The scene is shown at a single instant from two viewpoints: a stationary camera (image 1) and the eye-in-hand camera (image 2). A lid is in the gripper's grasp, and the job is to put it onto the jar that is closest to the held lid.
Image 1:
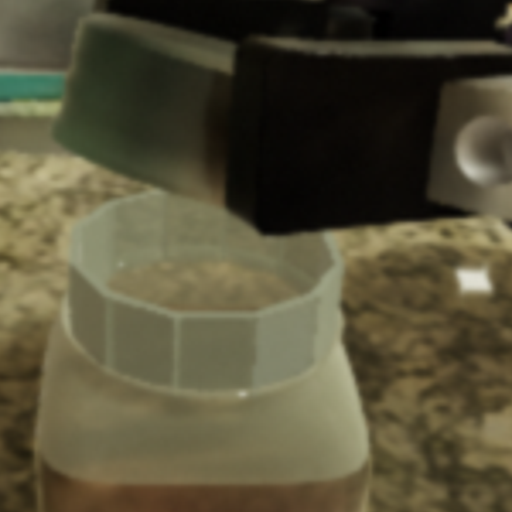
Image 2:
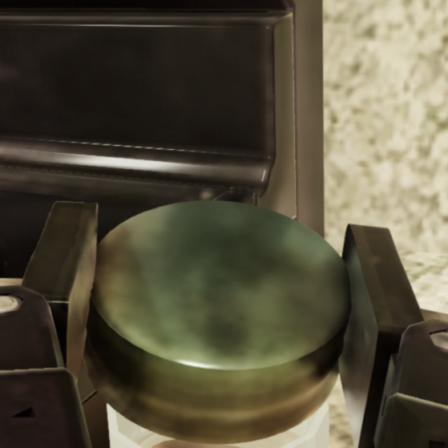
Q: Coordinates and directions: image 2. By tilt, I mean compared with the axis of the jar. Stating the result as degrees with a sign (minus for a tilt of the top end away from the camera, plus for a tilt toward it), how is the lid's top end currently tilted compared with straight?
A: +17°
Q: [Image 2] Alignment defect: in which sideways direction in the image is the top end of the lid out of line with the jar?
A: Right
